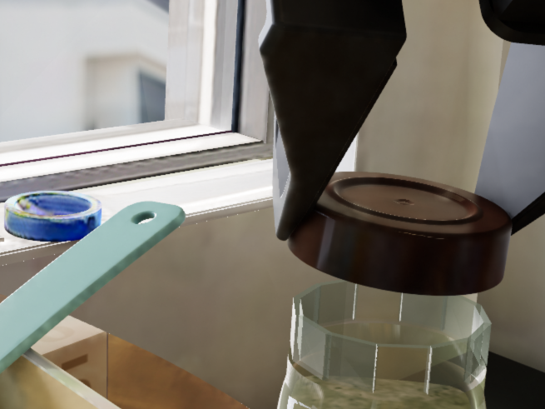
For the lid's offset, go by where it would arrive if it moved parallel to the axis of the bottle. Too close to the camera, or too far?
Too far.

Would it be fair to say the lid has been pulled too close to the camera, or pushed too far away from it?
pushed

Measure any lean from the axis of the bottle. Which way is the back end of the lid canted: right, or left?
It's canted right.
